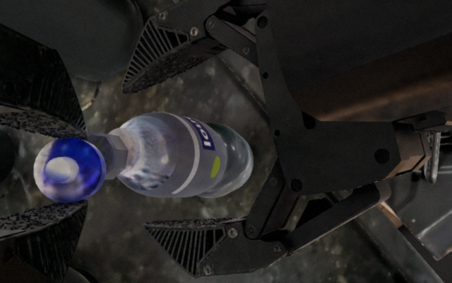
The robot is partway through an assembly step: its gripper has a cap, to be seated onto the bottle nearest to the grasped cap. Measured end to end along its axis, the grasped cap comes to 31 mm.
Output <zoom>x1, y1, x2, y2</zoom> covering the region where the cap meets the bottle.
<zoom>0, 70, 190, 260</zoom>
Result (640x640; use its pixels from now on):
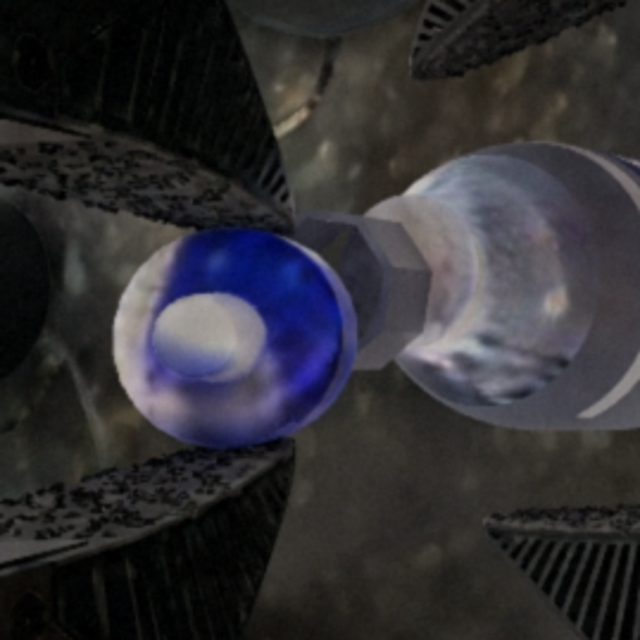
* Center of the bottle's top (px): (320, 288)
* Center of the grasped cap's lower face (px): (252, 337)
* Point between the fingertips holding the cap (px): (254, 337)
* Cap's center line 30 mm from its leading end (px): (196, 336)
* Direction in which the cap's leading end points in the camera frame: [-0.12, 0.07, 0.99]
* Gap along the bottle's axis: 7.9 mm
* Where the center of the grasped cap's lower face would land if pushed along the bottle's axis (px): (285, 338)
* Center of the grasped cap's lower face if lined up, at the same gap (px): (289, 285)
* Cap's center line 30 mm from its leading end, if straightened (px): (102, 335)
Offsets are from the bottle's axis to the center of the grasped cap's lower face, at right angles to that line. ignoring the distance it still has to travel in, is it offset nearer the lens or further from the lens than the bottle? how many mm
further from the lens, 5.6 mm
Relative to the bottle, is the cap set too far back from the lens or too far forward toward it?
Too far back from the lens, 5.6 mm.
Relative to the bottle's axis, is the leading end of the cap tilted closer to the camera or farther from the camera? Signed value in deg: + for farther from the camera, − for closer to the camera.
23
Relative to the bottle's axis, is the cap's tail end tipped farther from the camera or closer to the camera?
Closer
